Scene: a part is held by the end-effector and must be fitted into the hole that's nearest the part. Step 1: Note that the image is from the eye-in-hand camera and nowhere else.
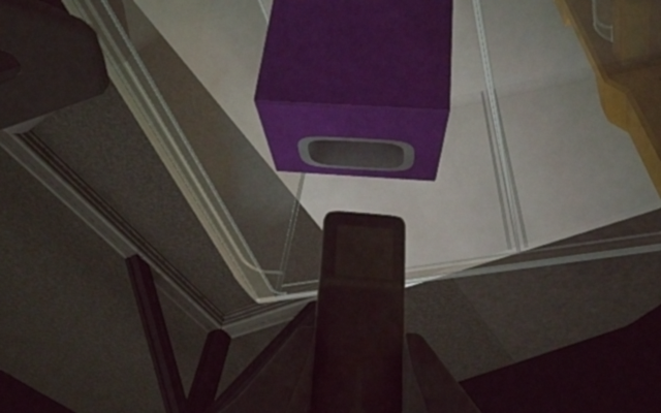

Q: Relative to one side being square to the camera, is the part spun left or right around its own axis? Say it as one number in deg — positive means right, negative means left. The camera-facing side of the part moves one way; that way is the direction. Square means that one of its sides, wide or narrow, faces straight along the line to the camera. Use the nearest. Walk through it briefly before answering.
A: Across its leading end, its midline runs from [323, 216] to [404, 223]
Square to the camera, that would run from [323, 217] to [405, 221]
So it's rolled about 6° right
Final answer: 6
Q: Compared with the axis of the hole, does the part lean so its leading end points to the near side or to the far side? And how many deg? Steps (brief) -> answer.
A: If it were straight, the part would be seen about 67° from end-on
It's seen about 63° from end-on
Its rear end leans 67 - 63 = 4° to the near side, so its leading end points to the far side
Final answer: far side, 4°
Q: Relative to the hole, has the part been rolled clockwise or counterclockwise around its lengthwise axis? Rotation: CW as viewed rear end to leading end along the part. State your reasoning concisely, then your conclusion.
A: Across its leading end, its midline runs from [323, 216] to [404, 223]
Matched to the hole, that would run from [323, 218] to [405, 220]
So it's rolled about 7° clockwise
Final answer: clockwise
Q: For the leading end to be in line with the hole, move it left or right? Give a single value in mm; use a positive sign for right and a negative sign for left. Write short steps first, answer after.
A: Leading end at [364, 219], hole at [355, 154]
Gap along the axis ≈ 7.9 mm
Pushed straight in, it lands at [367, 188]
Its miss has a component of 14.3 px right
Scale that way ≈ 4.58 px/mm
Offset = 14.3 / 4.58 = 3.1 mm
Final answer: -3.1
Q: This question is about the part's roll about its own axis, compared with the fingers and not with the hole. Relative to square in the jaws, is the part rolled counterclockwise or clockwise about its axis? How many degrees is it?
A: clockwise, 5°
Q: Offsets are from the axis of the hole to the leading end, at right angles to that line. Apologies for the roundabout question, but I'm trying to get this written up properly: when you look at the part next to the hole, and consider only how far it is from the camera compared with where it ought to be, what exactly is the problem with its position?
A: It's too far from the camera
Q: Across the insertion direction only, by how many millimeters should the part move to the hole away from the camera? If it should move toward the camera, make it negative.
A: -15.2 mm
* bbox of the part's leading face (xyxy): [323, 208, 405, 230]
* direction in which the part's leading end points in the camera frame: [0.07, -0.88, 0.47]
